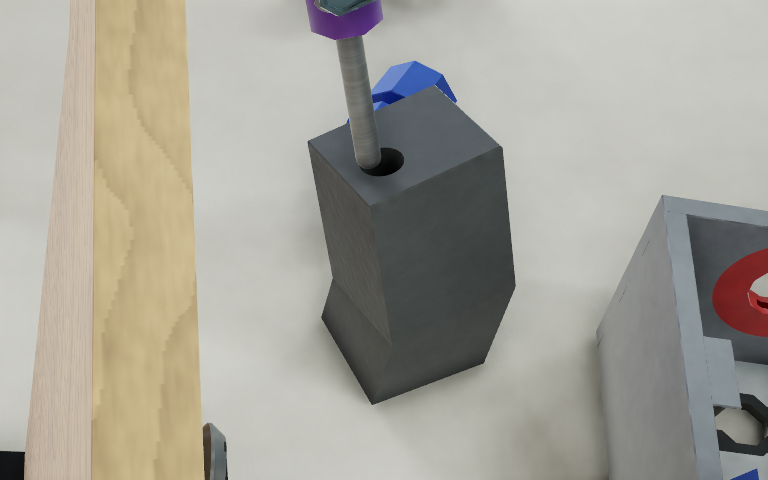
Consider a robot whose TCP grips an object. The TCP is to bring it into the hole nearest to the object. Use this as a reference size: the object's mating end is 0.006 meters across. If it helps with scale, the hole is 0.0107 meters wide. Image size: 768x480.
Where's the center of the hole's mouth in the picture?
(381, 161)

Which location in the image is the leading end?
(370, 166)

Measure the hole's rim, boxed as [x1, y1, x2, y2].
[359, 147, 404, 176]

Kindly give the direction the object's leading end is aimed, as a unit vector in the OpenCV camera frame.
[0.12, 0.75, 0.65]

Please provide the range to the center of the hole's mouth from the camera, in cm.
42.4 cm

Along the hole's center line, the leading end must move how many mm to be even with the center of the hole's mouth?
1 mm

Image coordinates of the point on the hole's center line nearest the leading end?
(381, 158)

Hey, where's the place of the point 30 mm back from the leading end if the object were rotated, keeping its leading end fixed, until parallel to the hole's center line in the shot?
(353, 62)

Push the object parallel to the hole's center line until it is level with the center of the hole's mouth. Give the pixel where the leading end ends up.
(370, 169)

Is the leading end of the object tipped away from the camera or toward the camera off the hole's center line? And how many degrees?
Toward, 0.3°

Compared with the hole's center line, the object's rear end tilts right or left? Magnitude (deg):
Left, 0.2°

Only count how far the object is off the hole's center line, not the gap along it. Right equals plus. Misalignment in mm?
-3 mm

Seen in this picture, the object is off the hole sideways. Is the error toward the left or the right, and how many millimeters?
Toward the left, 3 mm

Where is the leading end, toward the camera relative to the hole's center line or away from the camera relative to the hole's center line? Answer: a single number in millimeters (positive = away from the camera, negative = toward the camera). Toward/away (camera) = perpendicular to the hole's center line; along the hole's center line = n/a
-2
